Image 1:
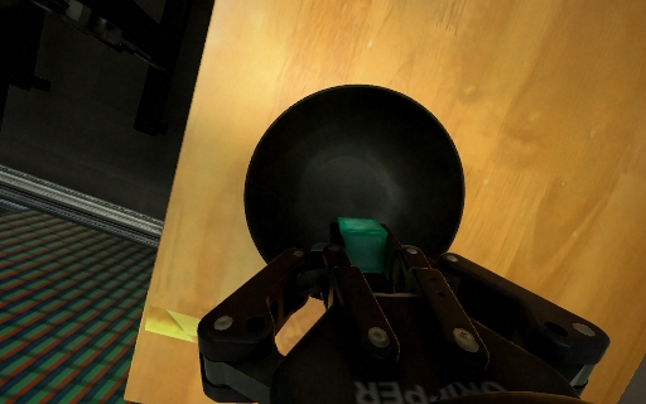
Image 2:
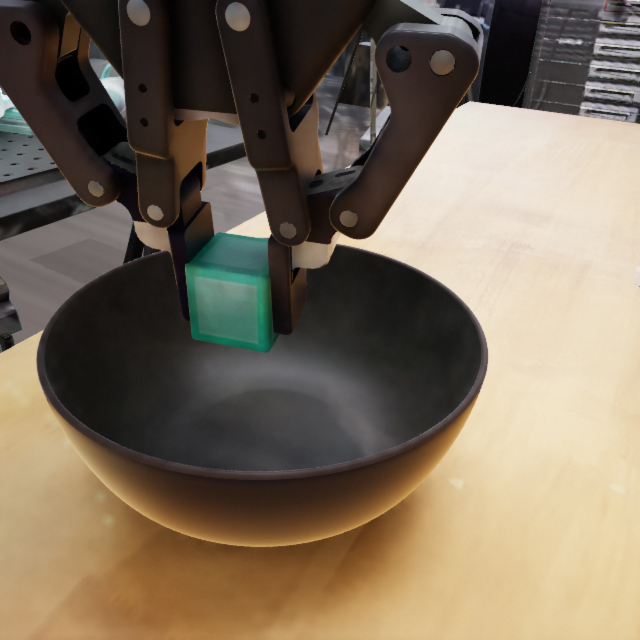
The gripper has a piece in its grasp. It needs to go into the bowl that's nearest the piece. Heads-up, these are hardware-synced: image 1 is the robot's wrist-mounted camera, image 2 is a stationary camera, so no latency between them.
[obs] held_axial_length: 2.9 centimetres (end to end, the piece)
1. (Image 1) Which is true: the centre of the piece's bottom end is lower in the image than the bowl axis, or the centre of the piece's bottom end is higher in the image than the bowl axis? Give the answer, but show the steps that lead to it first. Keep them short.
Leading end at (354, 235), bowl at (356, 202)
Gap along the axis ≈ 10.3 mm
Pushed straight in, it lands at (352, 231)
Its miss has a component of 28.9 px toward the bottom of the picture
Scale that way ≈ 1.26 px/mm
Offset = 28.9 / 1.26 = 22.9 mm
Answer: Lower
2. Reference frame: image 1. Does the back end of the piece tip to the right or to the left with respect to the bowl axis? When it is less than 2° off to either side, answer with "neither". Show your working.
Leading end at (354, 235)
20 mm back along its center line: (359, 246)
If it were straight, that would be at (359, 245)
The difference has a component of 0.1 px to the right
At about 1.52 px/mm, that's 0.1 / 1.52 = 0.1 mm
Its back end leans asin(0.1 / 20) = 0° that way
Answer: neither
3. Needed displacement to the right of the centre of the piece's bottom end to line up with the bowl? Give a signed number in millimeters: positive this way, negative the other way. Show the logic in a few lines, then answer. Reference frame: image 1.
Leading end at (354, 235), bowl at (356, 202)
Gap along the axis ≈ 10.3 mm
Pushed straight in, it lands at (352, 231)
Its miss has a component of 4.2 px to the left
Scale that way ≈ 1.28 px/mm
Offset = 4.2 / 1.28 = 3.3 mm
Answer: 3.3
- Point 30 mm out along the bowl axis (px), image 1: (365, 210)
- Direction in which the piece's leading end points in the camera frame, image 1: [-0.05, -0.20, 0.98]
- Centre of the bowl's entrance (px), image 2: (268, 320)
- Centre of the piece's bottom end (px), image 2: (243, 326)
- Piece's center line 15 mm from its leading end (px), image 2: (242, 290)
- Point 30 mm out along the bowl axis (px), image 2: (268, 251)
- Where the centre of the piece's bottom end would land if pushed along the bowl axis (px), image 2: (244, 350)
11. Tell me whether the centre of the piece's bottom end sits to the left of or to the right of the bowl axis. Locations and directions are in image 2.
Left
